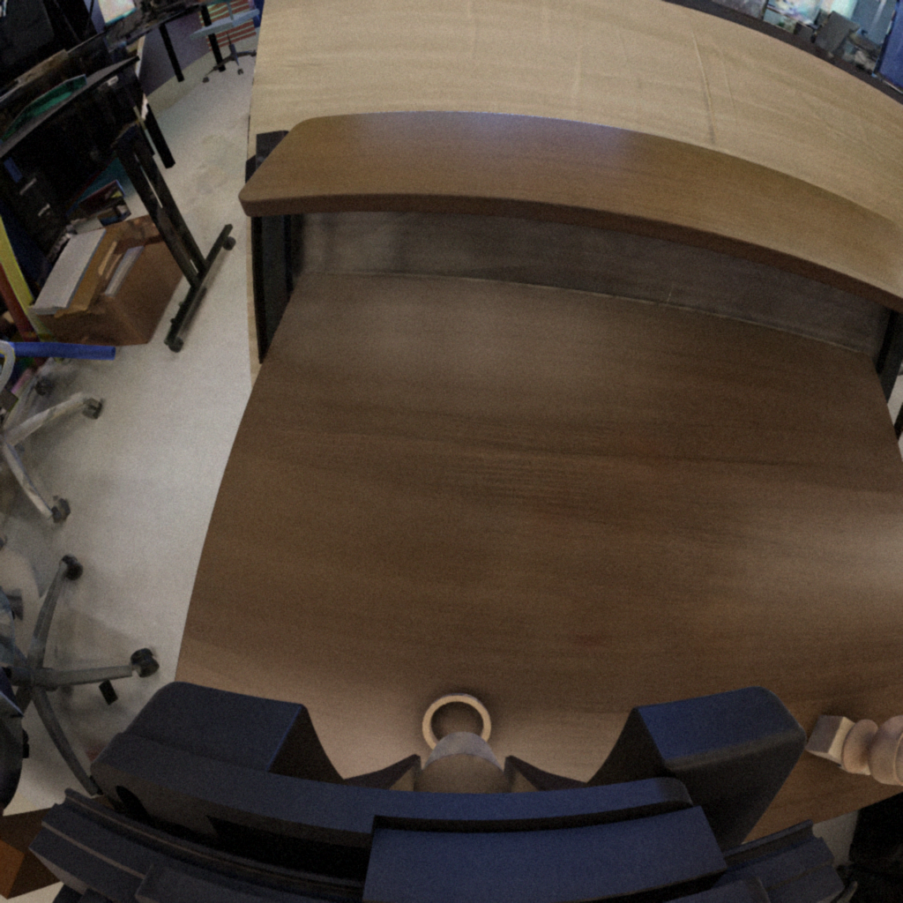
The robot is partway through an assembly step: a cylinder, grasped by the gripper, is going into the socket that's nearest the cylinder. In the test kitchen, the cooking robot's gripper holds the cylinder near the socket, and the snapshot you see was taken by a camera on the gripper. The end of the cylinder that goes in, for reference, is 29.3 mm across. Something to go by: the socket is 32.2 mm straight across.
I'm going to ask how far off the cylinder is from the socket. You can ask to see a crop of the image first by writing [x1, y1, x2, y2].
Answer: [350, 660, 560, 870]
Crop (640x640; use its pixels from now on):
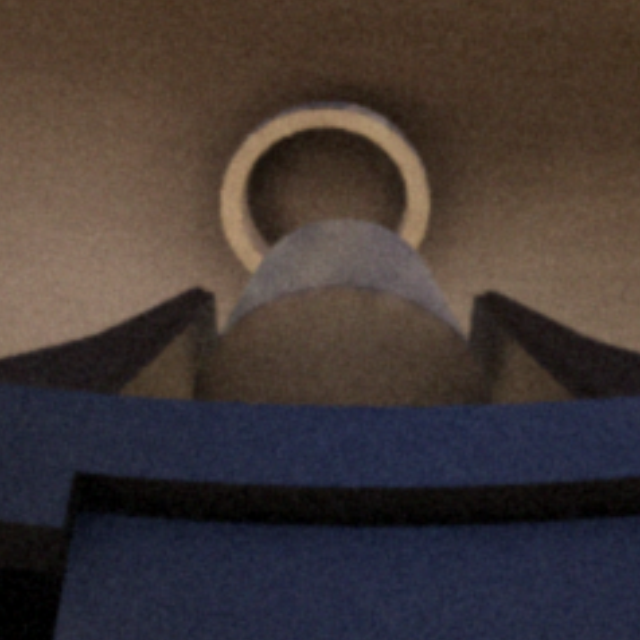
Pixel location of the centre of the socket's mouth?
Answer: [324, 205]
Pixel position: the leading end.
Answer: [342, 305]
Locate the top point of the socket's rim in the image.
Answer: [324, 126]
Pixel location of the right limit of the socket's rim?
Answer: [409, 204]
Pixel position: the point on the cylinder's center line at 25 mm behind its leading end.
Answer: [342, 329]
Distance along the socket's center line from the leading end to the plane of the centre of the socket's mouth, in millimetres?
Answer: Can't tell exactly when looking along the axis: probably 52 to 82 mm. A look from the side would settle it.
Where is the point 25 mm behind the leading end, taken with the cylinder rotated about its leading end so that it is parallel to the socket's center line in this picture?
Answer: [339, 344]
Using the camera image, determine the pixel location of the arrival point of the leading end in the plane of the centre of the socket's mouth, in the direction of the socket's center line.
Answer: [346, 241]
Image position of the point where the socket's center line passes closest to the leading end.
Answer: [315, 261]
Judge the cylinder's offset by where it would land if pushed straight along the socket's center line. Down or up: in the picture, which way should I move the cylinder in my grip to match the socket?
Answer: up
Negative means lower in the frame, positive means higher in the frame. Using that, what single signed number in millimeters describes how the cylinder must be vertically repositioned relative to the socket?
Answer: +7.6 mm
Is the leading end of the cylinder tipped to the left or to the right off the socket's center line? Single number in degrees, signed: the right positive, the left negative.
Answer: -1
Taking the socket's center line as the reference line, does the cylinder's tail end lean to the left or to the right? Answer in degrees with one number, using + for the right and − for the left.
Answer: +1
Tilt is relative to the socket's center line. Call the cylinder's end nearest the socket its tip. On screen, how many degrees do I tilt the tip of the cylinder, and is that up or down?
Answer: 5°, up
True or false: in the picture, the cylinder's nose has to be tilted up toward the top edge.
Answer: True
